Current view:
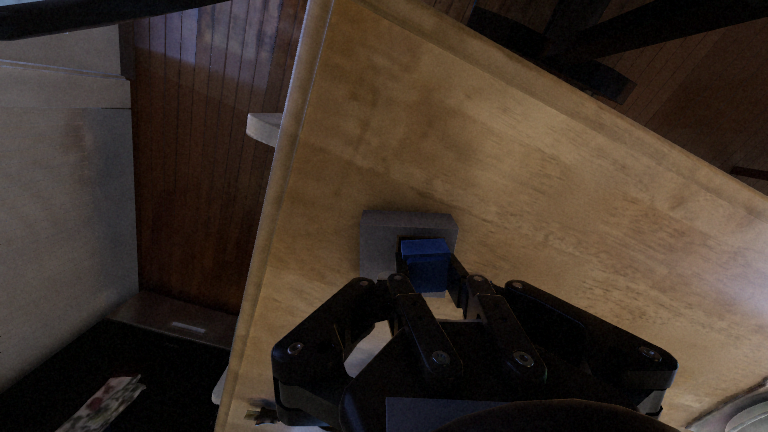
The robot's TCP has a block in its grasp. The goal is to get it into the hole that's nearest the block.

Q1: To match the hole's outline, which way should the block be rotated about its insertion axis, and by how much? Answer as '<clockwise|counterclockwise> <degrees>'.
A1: clockwise 6

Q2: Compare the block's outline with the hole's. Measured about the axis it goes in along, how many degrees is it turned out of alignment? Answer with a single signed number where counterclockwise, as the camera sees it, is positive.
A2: +6 degrees

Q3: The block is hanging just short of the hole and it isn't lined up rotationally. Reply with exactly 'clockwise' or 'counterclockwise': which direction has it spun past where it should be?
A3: counterclockwise

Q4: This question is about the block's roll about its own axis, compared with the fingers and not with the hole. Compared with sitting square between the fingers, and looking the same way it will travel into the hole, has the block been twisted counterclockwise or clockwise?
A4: counterclockwise

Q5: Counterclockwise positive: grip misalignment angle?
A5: +5°

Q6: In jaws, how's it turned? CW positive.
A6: -5°

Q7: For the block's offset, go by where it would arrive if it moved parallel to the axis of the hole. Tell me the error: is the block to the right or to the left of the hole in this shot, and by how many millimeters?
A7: To the right, 2.7 millimeters

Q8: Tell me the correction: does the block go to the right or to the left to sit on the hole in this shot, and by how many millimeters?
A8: To the left, 2.7 millimeters

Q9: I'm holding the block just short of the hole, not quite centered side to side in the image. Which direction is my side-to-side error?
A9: Rightward.

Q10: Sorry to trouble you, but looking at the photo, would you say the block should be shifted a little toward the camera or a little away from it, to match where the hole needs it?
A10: away
